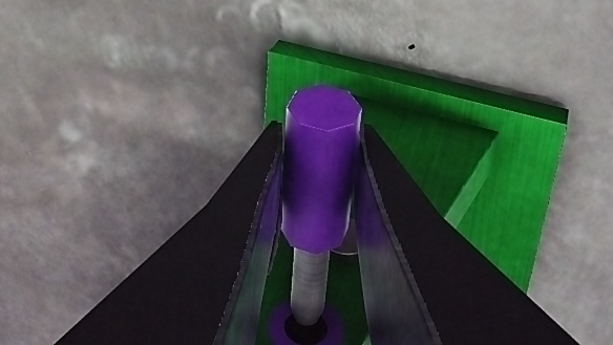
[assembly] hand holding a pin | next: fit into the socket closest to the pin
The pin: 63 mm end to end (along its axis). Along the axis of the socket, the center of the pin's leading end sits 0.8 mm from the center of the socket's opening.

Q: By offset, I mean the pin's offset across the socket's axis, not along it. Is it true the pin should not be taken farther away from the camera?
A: Yes
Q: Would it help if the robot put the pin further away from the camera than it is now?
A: No
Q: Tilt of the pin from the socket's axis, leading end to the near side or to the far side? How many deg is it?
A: far side, 6 degrees
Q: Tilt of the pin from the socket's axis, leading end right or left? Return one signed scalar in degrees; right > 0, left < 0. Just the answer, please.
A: 0
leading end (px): (306, 315)
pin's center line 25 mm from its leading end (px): (312, 241)
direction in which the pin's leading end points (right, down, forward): [-0.06, 0.87, 0.48]
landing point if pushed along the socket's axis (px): (306, 318)
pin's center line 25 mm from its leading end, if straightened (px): (312, 232)
